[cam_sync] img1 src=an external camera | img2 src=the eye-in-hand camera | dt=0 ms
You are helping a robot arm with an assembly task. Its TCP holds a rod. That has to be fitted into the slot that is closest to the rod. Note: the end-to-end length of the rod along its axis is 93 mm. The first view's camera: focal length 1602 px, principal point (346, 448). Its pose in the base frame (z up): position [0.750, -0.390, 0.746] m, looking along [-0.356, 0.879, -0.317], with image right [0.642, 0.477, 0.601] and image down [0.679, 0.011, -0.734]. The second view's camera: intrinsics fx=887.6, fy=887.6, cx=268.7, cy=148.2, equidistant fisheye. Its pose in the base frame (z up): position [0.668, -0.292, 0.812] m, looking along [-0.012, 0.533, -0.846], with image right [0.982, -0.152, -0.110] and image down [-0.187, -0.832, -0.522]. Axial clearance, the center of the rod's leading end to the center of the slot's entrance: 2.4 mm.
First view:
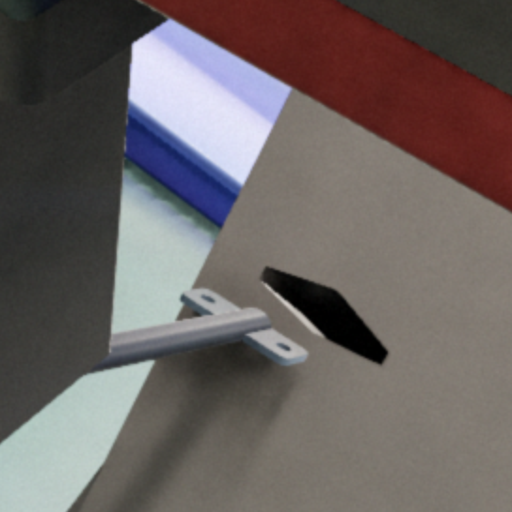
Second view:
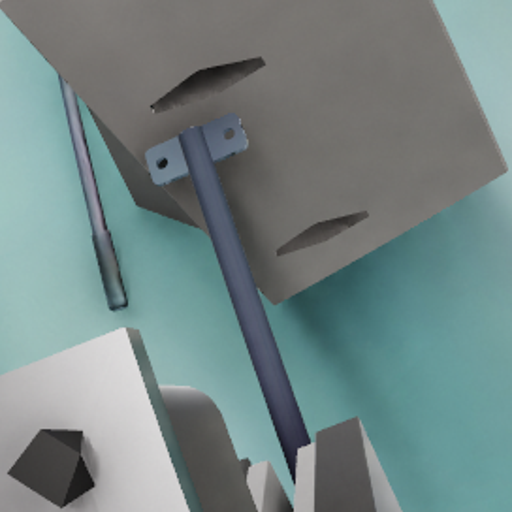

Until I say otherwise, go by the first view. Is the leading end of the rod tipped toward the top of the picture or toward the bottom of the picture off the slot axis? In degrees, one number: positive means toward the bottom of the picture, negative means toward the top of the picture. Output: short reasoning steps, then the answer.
Leading end at (257, 321)
30 mm back along its center line: (139, 345)
If it were straight, that would be at (193, 276)
The difference has a component of 63.4 px toward the bottom of the picture
At about 8.24 px/mm, that's 63.4 / 8.24 = 7.7 mm
Its rear end leans asin(7.7 / 30) = 15° that way, so its leading end points toward the top of the picture
Final answer: -15

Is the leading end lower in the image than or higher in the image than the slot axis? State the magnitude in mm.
Lower, 1.5 mm

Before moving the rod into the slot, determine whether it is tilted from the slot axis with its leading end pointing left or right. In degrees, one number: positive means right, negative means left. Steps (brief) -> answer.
Leading end at (257, 321)
30 mm back along its center line: (139, 345)
If it were straight, that would be at (193, 276)
The difference has a component of 58.9 px left
At about 8.04 px/mm, that's 58.9 / 8.04 = 7.3 mm
Its rear end leans asin(7.3 / 30) = 14° that way, so its leading end points right
Final answer: 14
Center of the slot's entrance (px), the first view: (324, 311)
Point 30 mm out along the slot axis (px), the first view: (271, 265)
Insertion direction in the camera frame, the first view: [0.20, 0.10, 0.98]
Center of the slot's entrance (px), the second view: (206, 83)
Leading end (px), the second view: (189, 131)
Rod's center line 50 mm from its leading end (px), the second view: (279, 397)
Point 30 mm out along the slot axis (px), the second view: (249, 198)
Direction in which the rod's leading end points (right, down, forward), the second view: [-0.32, -0.84, 0.45]
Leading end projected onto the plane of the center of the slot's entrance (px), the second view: (186, 123)
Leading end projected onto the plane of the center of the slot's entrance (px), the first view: (261, 324)
